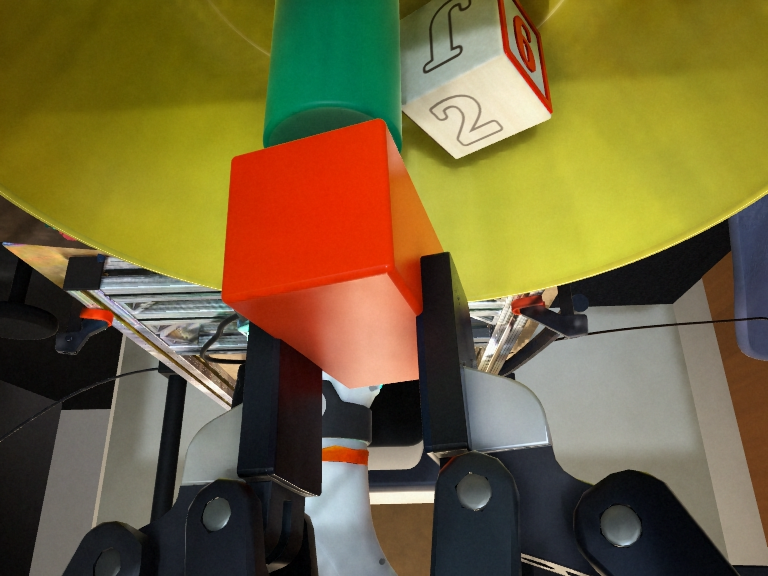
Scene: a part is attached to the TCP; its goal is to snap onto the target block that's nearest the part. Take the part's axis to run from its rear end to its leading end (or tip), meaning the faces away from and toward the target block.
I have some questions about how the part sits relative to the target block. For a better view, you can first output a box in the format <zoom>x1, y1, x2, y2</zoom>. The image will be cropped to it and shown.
<zoom>80, 0, 480, 400</zoom>
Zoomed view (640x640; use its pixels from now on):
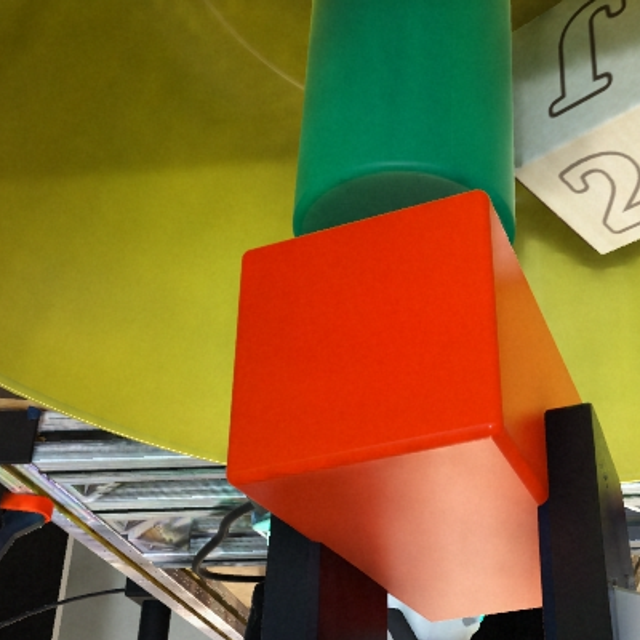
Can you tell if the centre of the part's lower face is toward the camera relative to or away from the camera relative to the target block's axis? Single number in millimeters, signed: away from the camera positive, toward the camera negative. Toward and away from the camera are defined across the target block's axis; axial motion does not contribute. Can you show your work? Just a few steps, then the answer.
Leading end at (447, 347), target block at (404, 242)
Gap along the axis ≈ 8.5 mm
Pushed straight on, it lands at (447, 294)
Its miss has a component of 50.1 px away from the camera
Scale that way ≈ 4.29 px/mm
Offset = 50.1 / 4.29 = 11.7 mm
Answer: 11.7
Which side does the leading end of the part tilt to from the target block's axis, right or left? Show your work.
Leading end at (447, 347)
20 mm back along its center line: (454, 482)
If it were straight, that would be at (447, 484)
The difference has a component of 6.7 px right
At about 7.86 px/mm, that's 6.7 / 7.86 = 0.9 mm
Its rear end leans asin(0.9 / 20) = 3° that way, so its leading end points left
Answer: left
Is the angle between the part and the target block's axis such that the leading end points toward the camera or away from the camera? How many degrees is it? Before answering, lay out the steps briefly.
Leading end at (447, 347)
20 mm back along its center line: (454, 482)
If it were straight, that would be at (447, 484)
The difference has a component of 2.3 px toward the camera
At about 2.85 px/mm, that's 2.3 / 2.85 = 0.8 mm
Its rear end leans asin(0.8 / 20) = 2° that way, so its leading end points away from the camera
Answer: away, 2 degrees
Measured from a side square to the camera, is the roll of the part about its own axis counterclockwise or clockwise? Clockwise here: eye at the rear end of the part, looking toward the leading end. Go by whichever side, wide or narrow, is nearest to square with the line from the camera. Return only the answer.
counterclockwise
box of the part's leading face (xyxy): [238, 179, 593, 452]
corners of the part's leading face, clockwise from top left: (238, 242), (485, 179), (593, 420), (423, 452)
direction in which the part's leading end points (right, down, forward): [-0.06, -0.91, 0.42]
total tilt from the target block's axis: 3 degrees
